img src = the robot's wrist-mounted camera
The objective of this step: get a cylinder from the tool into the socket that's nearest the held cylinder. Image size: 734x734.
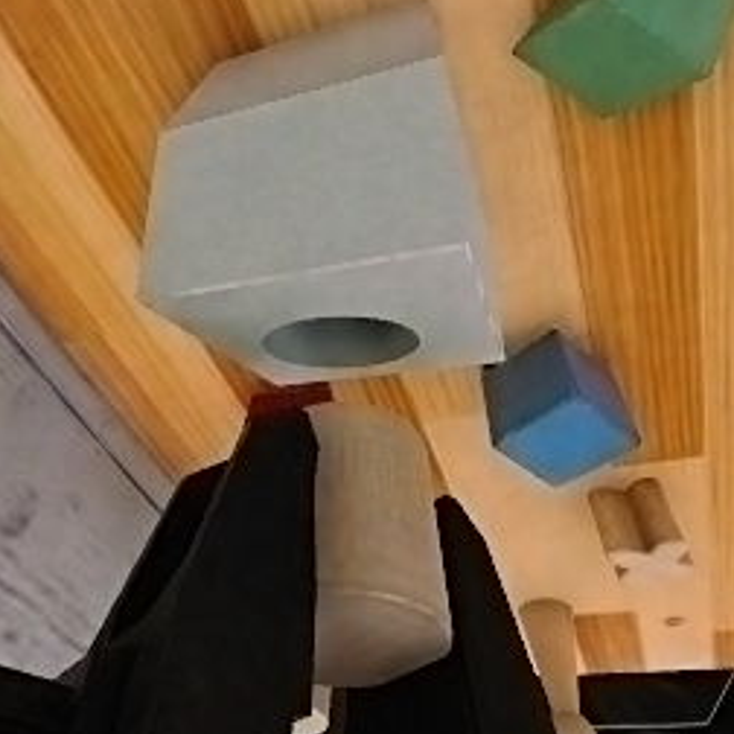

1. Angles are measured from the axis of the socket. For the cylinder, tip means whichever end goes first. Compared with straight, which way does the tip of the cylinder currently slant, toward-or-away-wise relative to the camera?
Away from the camera

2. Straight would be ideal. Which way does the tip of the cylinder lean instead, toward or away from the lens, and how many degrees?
Away from the lens, 28°
